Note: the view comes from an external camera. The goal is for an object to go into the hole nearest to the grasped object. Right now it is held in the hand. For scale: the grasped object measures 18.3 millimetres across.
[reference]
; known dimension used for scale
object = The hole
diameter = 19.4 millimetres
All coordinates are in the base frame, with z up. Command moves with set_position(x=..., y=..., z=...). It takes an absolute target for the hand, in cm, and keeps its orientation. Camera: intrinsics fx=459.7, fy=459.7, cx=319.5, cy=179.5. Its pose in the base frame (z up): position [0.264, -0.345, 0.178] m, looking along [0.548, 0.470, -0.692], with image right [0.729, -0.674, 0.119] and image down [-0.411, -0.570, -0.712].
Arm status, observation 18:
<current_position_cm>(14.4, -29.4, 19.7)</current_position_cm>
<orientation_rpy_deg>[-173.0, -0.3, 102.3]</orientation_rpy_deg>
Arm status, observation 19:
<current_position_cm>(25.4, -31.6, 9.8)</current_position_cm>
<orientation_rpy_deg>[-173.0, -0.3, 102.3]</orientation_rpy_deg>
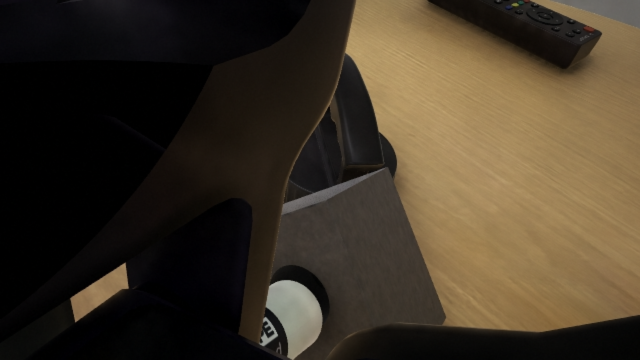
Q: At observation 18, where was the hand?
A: (14.4, -29.4, 19.7)
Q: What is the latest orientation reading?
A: [-173.0, -0.3, 102.3]
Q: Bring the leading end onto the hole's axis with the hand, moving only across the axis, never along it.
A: set_position(x=25.3, y=-31.4, z=9.8)
